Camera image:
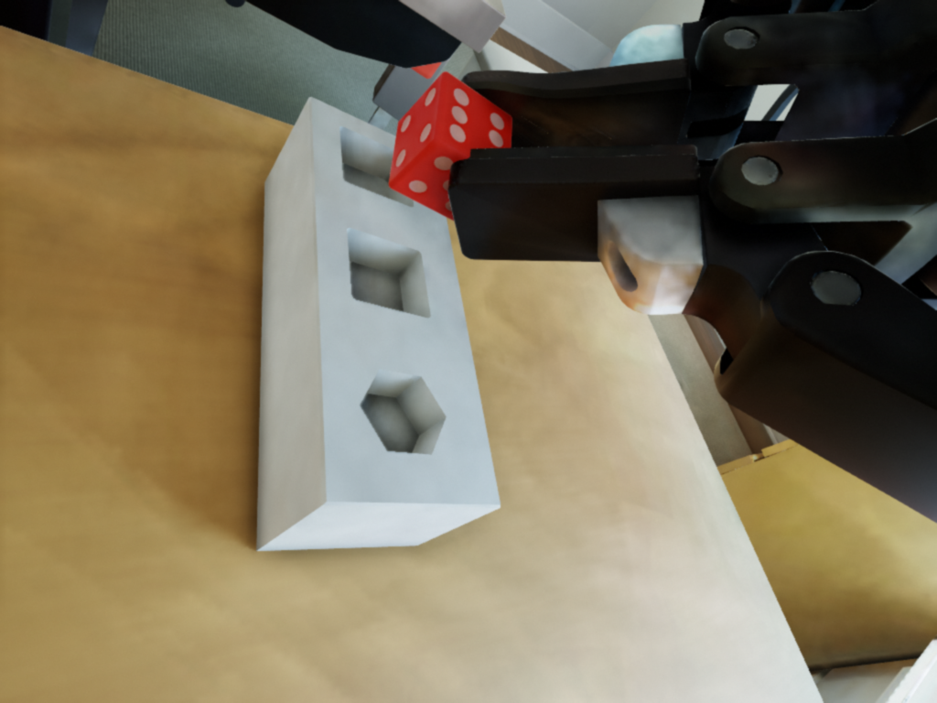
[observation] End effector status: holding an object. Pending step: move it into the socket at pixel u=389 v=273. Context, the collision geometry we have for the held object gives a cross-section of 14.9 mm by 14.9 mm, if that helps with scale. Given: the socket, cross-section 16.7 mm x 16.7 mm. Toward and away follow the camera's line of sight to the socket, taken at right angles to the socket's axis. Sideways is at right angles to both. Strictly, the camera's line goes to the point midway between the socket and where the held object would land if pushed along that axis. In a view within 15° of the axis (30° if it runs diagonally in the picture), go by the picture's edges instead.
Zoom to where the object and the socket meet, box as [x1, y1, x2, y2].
[240, 30, 560, 350]
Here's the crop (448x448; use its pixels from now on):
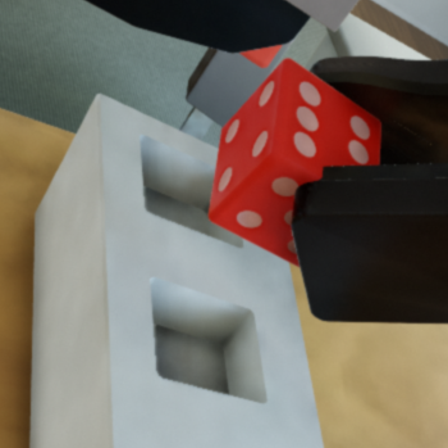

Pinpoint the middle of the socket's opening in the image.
(209,340)

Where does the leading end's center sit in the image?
(262,201)

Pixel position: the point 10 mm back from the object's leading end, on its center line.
(308,158)

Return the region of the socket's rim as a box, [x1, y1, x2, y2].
[149, 275, 268, 405]

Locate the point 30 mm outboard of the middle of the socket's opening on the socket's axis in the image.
(343,187)

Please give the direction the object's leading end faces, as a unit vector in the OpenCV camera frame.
[-0.61, 0.26, 0.75]

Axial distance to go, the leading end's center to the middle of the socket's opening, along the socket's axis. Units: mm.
16.3 mm

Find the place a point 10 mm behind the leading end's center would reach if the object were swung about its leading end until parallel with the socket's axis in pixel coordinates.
(307,144)

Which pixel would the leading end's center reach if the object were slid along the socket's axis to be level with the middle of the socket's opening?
(200,278)

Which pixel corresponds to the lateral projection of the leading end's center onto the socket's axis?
(275,265)

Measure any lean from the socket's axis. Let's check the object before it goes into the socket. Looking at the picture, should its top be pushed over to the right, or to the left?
Left

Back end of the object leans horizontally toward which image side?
Right

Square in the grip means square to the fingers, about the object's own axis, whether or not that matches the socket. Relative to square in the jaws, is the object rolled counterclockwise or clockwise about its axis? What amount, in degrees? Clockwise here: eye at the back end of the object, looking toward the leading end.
Counterclockwise, 1°

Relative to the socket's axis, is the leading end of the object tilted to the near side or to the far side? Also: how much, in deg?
Far side, 11°

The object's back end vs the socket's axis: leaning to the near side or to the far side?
Near side

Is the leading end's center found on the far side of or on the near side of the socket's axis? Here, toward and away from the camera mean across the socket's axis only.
Far side

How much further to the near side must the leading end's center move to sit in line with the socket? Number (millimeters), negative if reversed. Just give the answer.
9.0

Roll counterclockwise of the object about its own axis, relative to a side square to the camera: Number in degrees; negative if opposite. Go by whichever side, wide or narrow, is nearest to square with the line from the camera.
30

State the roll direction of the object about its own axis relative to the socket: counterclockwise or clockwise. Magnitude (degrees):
Clockwise, 7°

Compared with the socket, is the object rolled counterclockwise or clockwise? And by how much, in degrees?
Clockwise, 7°
